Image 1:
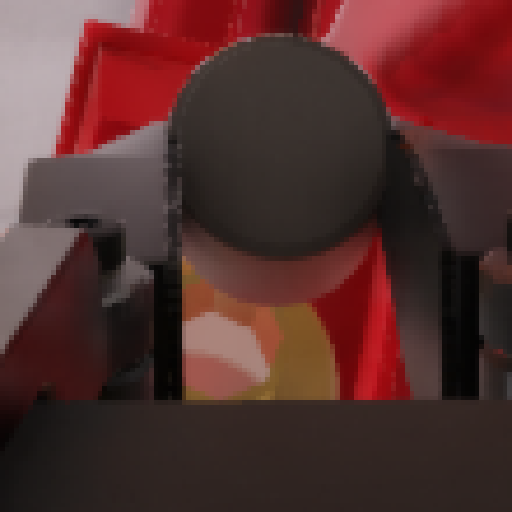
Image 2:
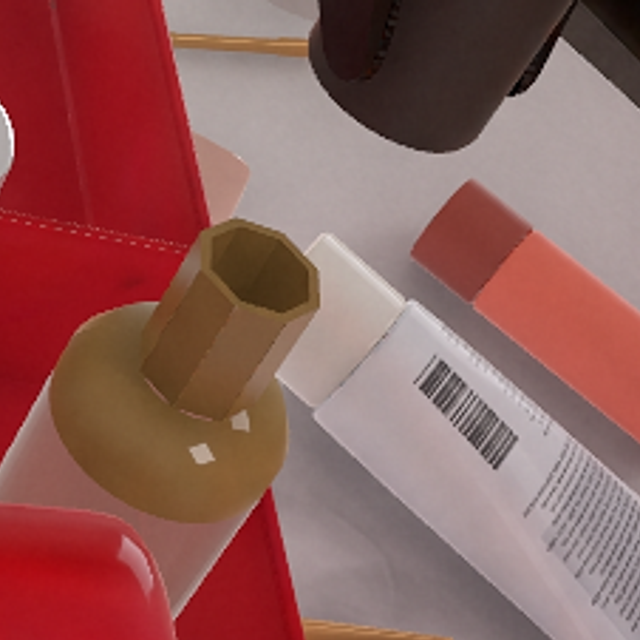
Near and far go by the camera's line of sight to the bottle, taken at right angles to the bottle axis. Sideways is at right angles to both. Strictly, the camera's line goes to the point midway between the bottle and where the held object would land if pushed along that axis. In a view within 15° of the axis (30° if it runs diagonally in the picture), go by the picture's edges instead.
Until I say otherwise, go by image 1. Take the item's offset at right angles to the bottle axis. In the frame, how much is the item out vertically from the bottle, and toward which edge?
6.0 mm, toward the top edge
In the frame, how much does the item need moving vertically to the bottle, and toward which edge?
6.0 mm, toward the bottom edge
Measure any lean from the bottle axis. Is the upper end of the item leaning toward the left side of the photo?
Yes
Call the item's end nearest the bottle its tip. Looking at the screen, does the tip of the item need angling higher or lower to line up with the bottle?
Lower
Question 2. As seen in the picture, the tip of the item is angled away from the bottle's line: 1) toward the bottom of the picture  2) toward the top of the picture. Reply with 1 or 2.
2
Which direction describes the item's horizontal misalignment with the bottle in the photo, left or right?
Right
